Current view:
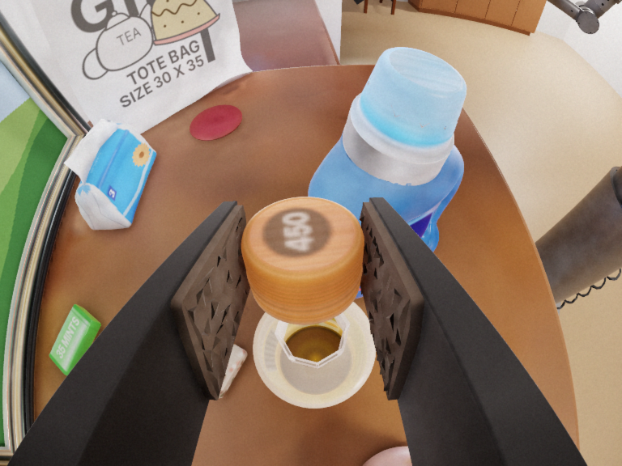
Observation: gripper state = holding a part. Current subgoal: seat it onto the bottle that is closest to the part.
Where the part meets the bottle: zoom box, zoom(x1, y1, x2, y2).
zoom(200, 180, 450, 430)
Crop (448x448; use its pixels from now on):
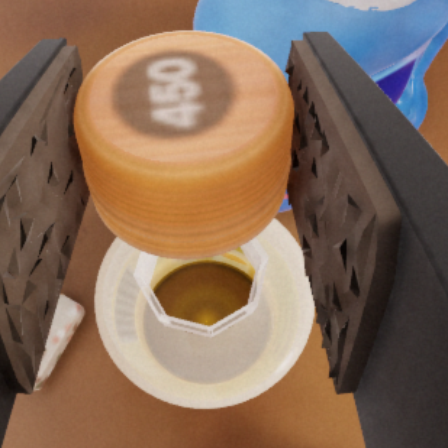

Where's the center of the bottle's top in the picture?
(201, 267)

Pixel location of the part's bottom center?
(188, 175)

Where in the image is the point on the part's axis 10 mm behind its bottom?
(185, 134)

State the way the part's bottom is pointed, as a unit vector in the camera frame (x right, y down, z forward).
[0.04, 0.73, 0.68]

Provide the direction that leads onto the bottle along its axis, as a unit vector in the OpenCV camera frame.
[0.02, 0.48, 0.88]

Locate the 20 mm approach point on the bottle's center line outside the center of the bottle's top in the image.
(199, 245)

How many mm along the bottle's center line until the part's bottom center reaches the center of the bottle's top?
Unclear from nearly end-on: probably 19 to 31 mm. A side view would help.

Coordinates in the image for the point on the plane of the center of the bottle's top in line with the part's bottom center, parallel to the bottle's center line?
(193, 213)

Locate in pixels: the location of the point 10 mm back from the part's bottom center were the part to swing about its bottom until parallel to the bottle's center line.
(185, 151)

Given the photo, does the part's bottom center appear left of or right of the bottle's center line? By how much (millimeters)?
2 mm left

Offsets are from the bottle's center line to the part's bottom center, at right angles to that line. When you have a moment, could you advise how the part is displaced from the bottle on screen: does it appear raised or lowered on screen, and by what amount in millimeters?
Raised, 11 mm

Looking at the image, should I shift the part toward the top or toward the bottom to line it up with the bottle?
Shift it toward the bottom of the image.

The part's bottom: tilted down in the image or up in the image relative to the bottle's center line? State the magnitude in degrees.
18 degrees down

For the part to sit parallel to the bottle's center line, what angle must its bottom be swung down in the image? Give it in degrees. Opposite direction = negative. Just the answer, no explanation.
-18
